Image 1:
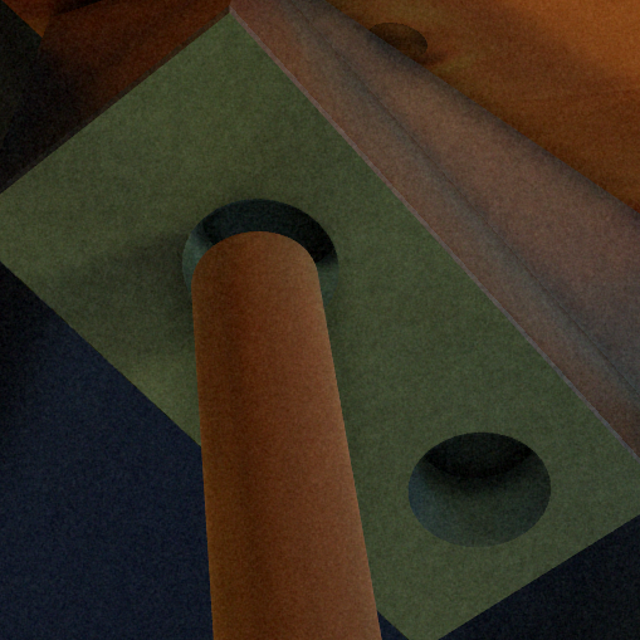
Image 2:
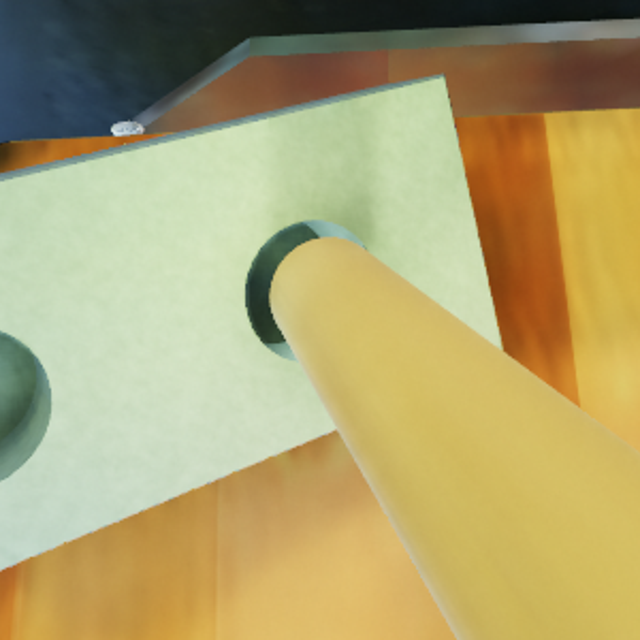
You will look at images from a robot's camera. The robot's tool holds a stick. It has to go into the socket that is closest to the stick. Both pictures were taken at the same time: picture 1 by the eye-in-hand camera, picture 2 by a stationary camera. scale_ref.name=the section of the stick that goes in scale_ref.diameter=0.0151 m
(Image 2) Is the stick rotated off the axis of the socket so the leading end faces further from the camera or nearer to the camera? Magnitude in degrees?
Further, 9°
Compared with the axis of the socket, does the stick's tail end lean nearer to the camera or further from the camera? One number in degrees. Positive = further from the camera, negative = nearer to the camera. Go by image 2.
-9
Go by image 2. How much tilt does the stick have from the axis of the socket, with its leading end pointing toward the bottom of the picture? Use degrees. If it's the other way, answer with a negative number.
-9
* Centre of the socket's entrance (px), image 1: (260, 268)
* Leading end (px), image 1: (254, 280)
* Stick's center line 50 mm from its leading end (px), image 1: (298, 604)
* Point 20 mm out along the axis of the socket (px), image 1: (242, 356)
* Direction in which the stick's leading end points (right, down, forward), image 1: [-0.21, -0.57, 0.79]
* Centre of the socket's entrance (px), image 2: (313, 291)
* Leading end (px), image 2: (327, 293)
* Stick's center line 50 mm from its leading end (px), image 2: (449, 435)
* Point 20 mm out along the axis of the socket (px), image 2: (379, 311)
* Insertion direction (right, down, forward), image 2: [-0.49, -0.03, 0.87]
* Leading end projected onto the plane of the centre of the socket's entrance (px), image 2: (316, 290)
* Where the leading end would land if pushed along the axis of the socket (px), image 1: (257, 266)
